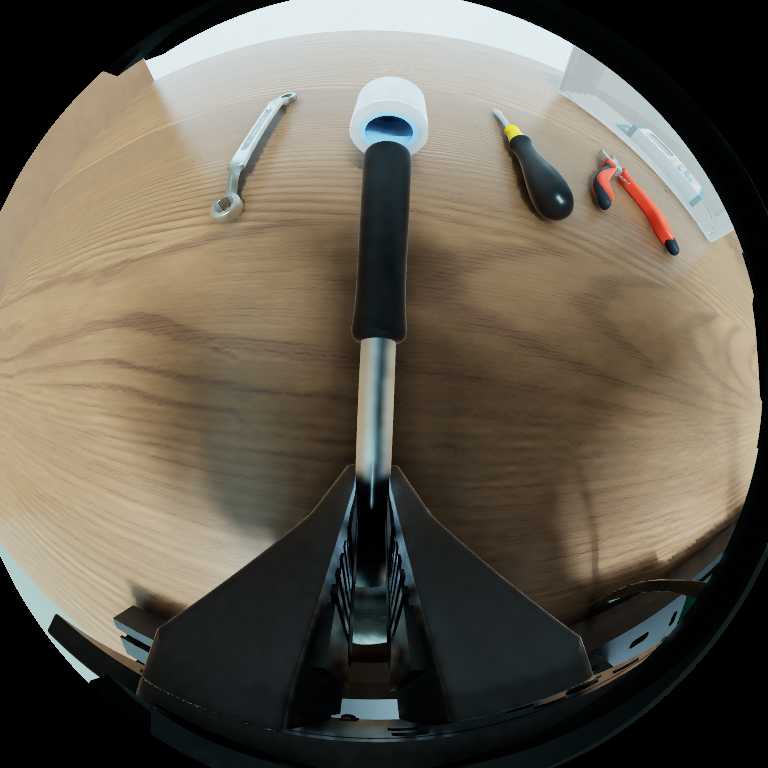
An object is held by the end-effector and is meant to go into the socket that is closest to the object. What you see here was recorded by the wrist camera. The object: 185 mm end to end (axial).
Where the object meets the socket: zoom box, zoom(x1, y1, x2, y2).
zoom(250, 40, 460, 250)
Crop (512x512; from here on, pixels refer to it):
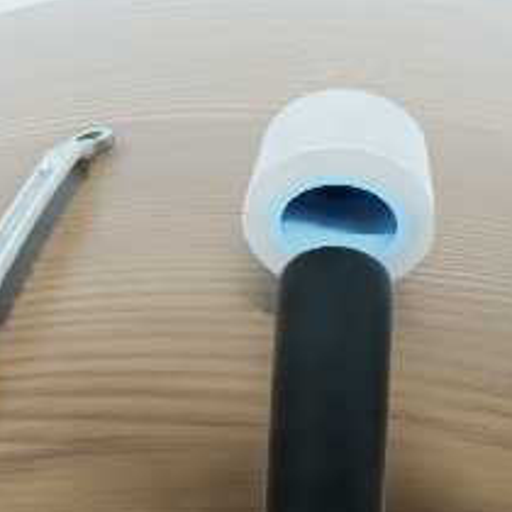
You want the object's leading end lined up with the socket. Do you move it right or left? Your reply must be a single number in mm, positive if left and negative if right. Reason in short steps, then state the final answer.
Leading end at [336, 271], socket at [338, 224]
Gap along the axis ≈ 16.1 mm
Pushed straight in, it lands at [339, 229]
Its miss has a component of 1.0 px right
Scale that way ≈ 5.45 px/mm
Offset = 1.0 / 5.45 = 0.2 mm
Final answer: 0.2
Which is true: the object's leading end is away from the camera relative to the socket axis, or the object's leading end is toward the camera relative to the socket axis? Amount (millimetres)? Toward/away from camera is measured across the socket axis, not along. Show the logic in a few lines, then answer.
Leading end at [336, 271], socket at [338, 224]
Gap along the axis ≈ 16.1 mm
Pushed straight in, it lands at [339, 229]
Its miss has a component of 4.5 px away from the camera
Scale that way ≈ 4.16 px/mm
Offset = 4.5 / 4.16 = 1.1 mm
Final answer: away, 1.1 mm
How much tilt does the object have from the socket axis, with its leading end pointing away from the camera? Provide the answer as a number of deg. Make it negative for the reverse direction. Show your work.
Leading end at [336, 271]
30 mm back along its center line: [329, 390]
If it were straight, that would be at [329, 378]
The difference has a component of 12.8 px away from the camera
At about 4.67 px/mm, that's 12.8 / 4.67 = 2.7 mm
Its rear end leans asin(2.7 / 30) = 5° that way, so its leading end points toward the camera
Final answer: -5
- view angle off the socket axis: 30 degrees
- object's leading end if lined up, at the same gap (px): [335, 266]
